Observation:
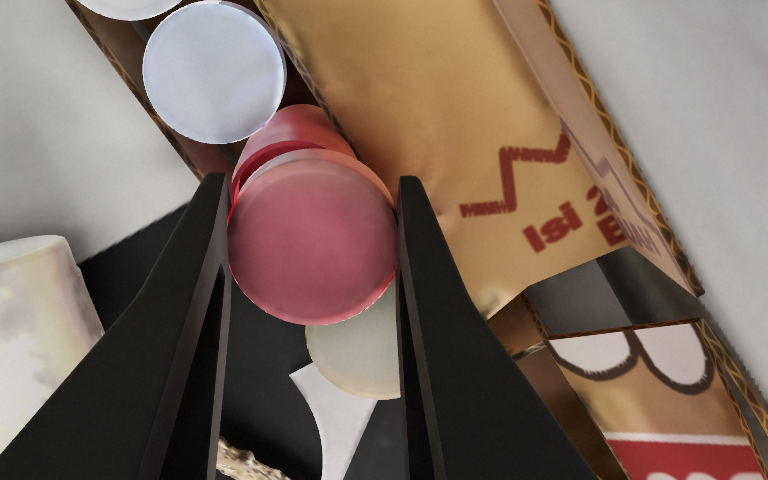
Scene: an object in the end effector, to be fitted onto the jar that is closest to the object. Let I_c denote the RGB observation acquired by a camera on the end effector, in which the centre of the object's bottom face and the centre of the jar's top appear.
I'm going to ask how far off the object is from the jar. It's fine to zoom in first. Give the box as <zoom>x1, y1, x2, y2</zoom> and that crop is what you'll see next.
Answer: <zoom>140, 40, 460, 360</zoom>
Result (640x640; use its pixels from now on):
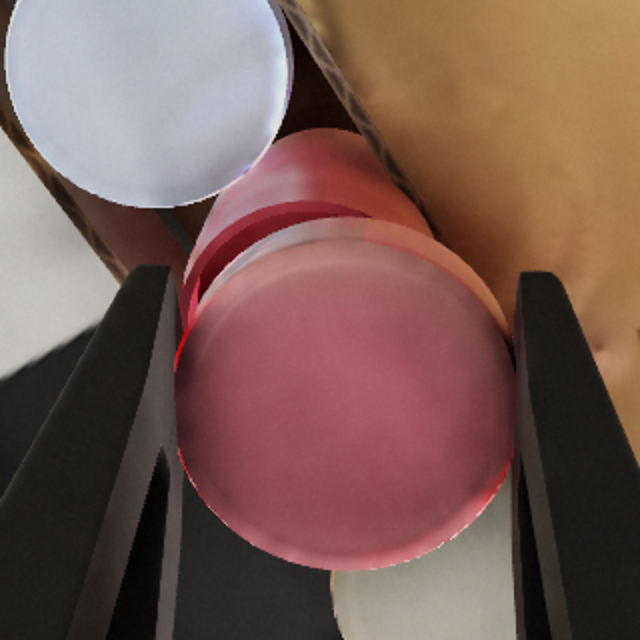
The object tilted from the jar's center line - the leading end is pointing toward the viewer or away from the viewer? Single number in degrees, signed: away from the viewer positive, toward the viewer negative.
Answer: 0.6
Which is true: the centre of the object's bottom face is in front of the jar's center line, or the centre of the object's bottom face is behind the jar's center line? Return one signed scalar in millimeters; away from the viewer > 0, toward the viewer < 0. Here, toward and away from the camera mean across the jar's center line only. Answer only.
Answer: 1.7
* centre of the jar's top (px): (310,330)
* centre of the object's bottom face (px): (350,381)
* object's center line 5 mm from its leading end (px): (347,397)
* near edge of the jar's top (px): (323,200)
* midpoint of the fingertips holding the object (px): (348,305)
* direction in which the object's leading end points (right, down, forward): [-0.03, -0.30, 0.95]
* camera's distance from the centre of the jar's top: 17.3 cm
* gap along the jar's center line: 9.0 mm
